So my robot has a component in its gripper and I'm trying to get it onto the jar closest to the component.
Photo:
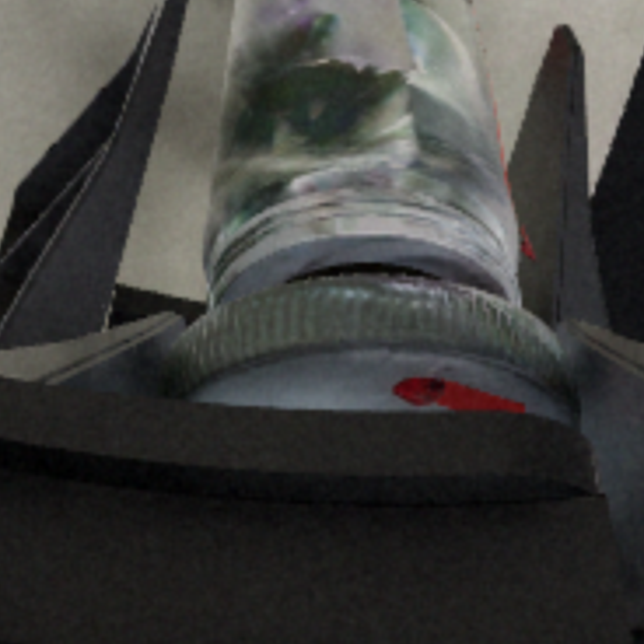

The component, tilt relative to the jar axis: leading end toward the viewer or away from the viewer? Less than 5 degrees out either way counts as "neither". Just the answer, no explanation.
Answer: neither
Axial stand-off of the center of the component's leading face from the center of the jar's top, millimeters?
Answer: 19.2 mm
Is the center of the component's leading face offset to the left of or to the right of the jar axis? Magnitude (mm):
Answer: 0.2 mm left
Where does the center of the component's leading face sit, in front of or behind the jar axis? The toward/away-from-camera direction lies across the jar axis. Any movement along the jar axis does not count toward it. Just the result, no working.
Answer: in front
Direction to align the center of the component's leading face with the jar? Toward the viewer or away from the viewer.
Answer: away
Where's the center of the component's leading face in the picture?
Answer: [365, 395]
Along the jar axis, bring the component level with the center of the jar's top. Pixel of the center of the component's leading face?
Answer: [361, 294]
